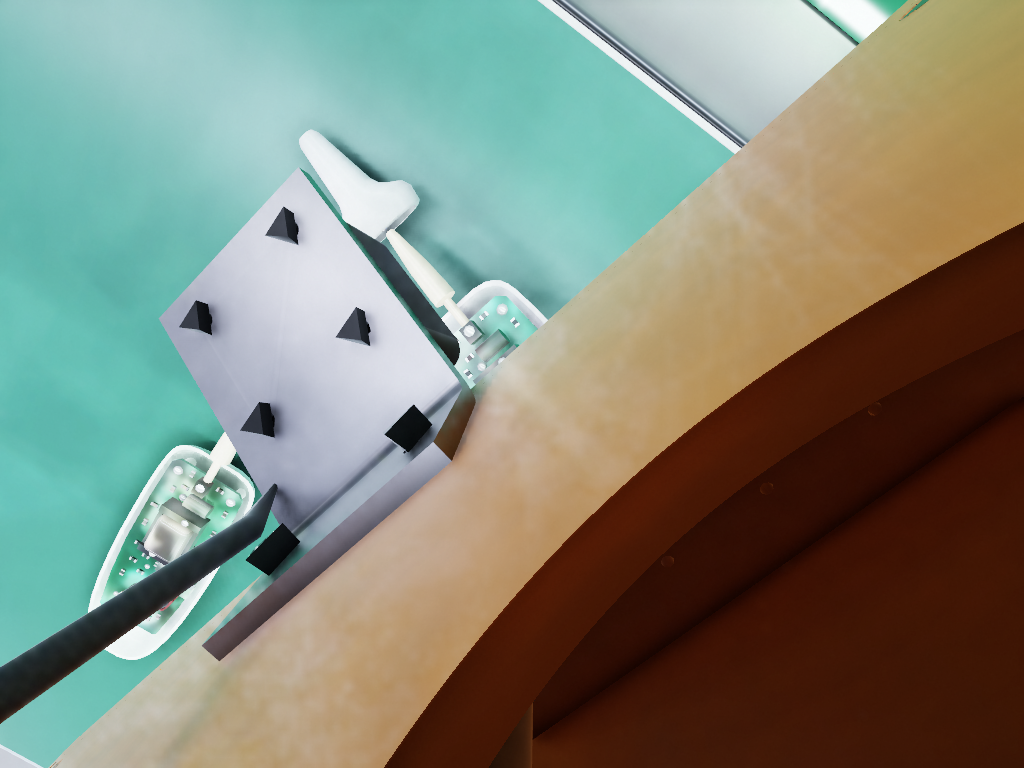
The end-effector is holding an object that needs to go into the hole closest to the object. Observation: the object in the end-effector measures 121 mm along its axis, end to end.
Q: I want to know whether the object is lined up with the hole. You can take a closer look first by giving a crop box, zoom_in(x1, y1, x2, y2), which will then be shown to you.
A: zoom_in(290, 160, 460, 330)
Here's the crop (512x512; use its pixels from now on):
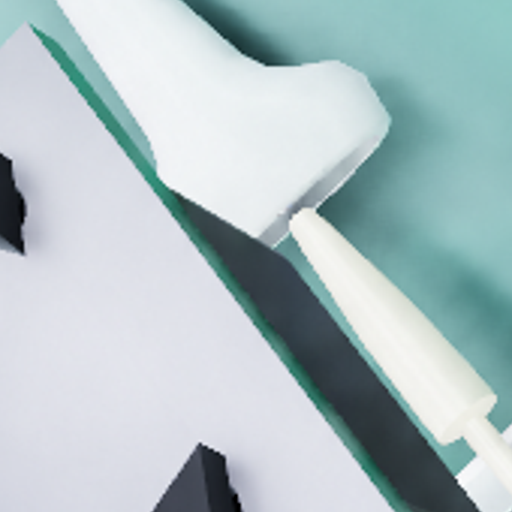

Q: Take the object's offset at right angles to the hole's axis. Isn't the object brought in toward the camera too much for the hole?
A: Yes

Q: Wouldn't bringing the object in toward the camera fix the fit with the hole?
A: No

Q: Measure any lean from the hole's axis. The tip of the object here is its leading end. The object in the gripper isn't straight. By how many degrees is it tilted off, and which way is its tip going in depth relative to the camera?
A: 13°, tip away from the camera

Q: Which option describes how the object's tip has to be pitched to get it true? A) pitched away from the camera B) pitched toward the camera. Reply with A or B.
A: B

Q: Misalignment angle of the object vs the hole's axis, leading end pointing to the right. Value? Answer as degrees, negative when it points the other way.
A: 1

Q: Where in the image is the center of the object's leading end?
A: [300, 218]

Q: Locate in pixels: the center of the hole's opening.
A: [296, 212]

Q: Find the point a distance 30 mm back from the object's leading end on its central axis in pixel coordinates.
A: [506, 465]

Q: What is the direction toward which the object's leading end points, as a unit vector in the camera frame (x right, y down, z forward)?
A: [-0.64, -0.77, 0.07]

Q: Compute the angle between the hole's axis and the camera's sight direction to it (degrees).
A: 80 deg

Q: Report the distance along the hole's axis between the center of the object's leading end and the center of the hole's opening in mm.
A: 2 mm

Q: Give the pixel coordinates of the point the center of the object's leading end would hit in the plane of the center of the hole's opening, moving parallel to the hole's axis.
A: [282, 197]

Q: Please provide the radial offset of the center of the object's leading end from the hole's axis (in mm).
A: 10 mm
